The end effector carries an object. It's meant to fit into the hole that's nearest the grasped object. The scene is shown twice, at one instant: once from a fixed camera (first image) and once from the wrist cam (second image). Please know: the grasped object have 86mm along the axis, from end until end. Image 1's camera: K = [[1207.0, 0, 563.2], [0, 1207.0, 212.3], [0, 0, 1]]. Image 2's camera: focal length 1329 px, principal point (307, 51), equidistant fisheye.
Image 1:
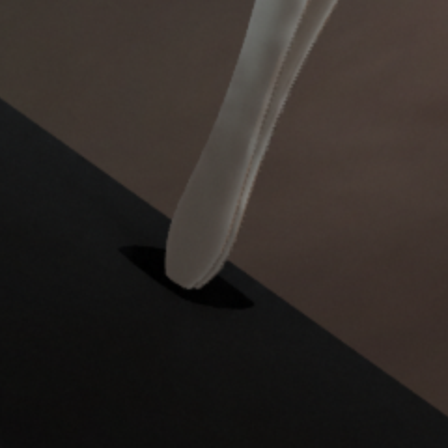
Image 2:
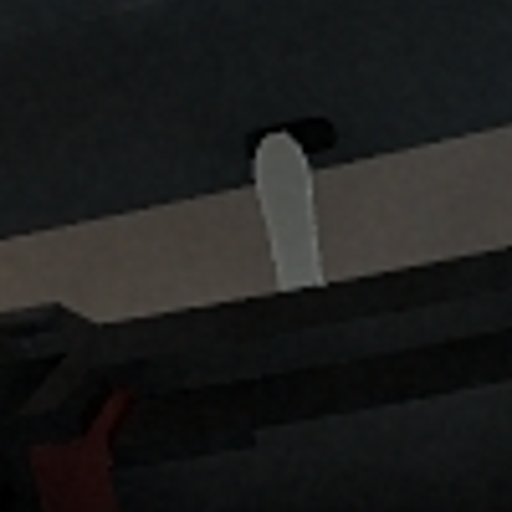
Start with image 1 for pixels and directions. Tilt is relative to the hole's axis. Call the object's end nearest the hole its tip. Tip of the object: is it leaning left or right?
Right.

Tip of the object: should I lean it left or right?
Left.

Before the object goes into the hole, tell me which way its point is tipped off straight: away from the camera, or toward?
Away

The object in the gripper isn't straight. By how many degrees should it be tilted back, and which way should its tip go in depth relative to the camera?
2°, tip toward the camera

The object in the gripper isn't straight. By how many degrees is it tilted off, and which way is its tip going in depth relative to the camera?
2°, tip away from the camera

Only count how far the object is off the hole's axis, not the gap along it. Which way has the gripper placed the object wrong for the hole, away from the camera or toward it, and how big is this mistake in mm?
Toward the camera, 2.3 mm.

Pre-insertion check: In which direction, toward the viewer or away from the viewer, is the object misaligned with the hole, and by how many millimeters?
Toward the viewer, 2.3 mm

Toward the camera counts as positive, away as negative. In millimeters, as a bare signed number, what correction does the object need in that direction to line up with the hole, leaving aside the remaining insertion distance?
-2.3
